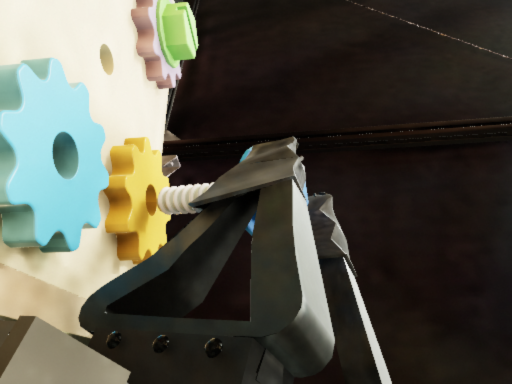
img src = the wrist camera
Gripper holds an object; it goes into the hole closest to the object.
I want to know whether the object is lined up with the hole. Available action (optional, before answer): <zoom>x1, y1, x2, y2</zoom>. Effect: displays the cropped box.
<zoom>120, 150, 230, 260</zoom>
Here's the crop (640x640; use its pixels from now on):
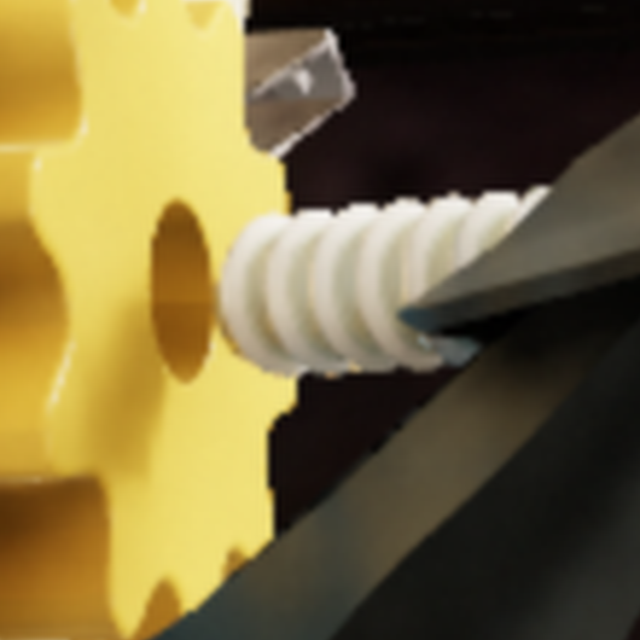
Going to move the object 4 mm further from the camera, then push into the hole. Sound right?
Not yet. Tilt the object's tail end 23 degrees further from the camera, pivoting on its leading end. Then make that move, and guide it straight in.
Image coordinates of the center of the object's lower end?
(259, 289)
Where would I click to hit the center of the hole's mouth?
(183, 291)
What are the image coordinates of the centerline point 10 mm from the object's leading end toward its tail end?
(367, 280)
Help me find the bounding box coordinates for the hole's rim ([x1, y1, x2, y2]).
[149, 200, 215, 383]
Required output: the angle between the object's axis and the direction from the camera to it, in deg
48 degrees
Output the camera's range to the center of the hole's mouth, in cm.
19.1 cm
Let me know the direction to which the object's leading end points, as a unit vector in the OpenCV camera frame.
[-0.86, 0.07, 0.50]
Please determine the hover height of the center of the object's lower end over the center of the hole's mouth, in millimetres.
7 mm
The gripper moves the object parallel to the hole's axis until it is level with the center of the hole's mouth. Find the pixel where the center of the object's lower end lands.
(164, 294)
